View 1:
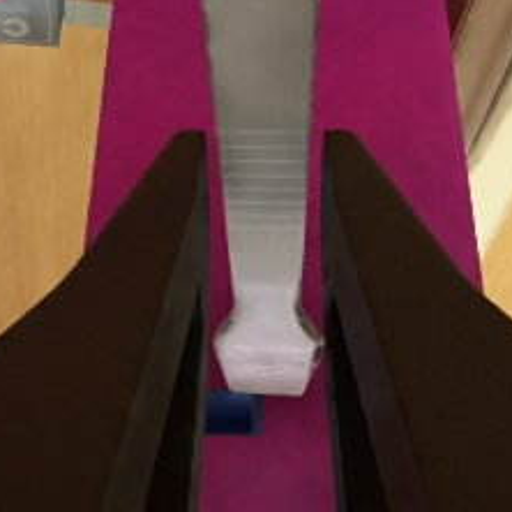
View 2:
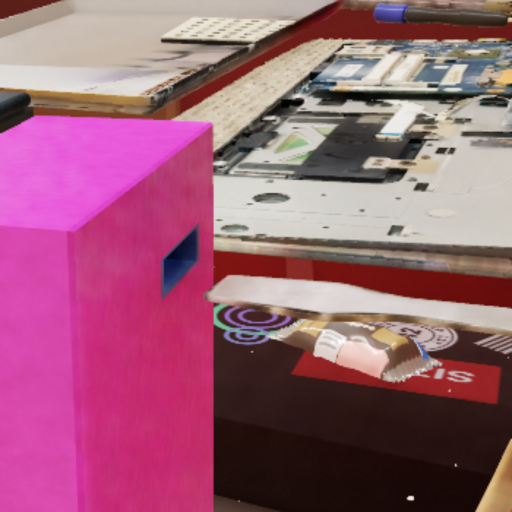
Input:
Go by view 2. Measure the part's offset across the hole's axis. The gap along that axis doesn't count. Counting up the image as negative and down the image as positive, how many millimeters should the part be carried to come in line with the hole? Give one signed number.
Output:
-3.6 mm

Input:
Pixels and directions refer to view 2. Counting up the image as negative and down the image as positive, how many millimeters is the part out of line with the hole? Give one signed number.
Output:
+3.6 mm

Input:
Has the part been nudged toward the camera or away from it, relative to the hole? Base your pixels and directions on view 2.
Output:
Toward it

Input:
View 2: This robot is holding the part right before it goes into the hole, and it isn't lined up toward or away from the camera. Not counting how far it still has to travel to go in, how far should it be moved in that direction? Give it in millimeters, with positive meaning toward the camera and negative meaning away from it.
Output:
-10.1 mm
